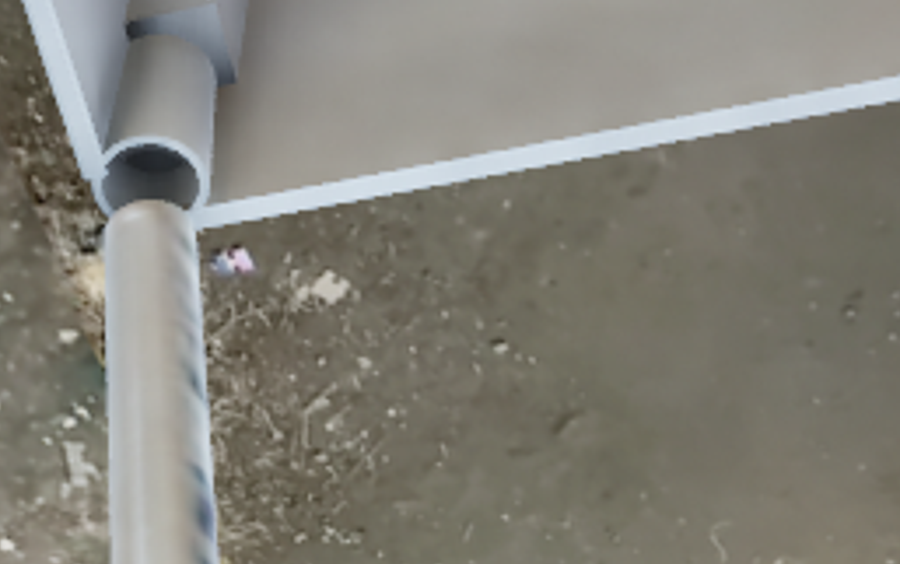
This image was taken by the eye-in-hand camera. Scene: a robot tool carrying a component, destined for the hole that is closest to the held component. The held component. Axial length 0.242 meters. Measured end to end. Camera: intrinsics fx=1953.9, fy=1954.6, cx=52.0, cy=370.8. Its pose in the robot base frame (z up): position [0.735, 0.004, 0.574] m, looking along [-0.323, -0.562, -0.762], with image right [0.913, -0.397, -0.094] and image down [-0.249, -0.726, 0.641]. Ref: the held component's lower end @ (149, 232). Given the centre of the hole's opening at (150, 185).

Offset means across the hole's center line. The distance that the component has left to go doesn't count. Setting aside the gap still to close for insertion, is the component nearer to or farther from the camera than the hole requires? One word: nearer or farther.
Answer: farther
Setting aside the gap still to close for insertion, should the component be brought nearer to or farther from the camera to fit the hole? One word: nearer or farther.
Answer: nearer
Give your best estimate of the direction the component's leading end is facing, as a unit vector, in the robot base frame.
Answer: [-0.03, 0.15, -0.99]
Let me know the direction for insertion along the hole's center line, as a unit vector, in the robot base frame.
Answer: [0.00, 0.00, -1.00]
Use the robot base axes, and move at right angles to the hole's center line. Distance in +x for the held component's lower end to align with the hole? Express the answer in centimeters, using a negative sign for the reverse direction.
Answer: +0.24
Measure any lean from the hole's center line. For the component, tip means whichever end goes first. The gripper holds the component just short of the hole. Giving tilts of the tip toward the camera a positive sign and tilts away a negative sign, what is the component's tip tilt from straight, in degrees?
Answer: +7.1°
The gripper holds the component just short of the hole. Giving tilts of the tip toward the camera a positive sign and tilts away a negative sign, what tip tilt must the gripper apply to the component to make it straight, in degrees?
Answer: -7.1°
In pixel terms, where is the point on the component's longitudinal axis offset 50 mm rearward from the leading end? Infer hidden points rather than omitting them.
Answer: (161, 481)
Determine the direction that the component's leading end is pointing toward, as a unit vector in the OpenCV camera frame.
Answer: [0.00, -0.74, 0.68]
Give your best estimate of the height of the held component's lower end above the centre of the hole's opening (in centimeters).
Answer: 0.33 cm
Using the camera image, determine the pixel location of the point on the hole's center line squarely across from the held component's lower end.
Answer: (149, 197)
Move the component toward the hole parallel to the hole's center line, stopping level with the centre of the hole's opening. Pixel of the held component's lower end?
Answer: (151, 220)
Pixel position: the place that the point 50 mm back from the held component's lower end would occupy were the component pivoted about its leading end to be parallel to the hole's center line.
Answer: (129, 448)
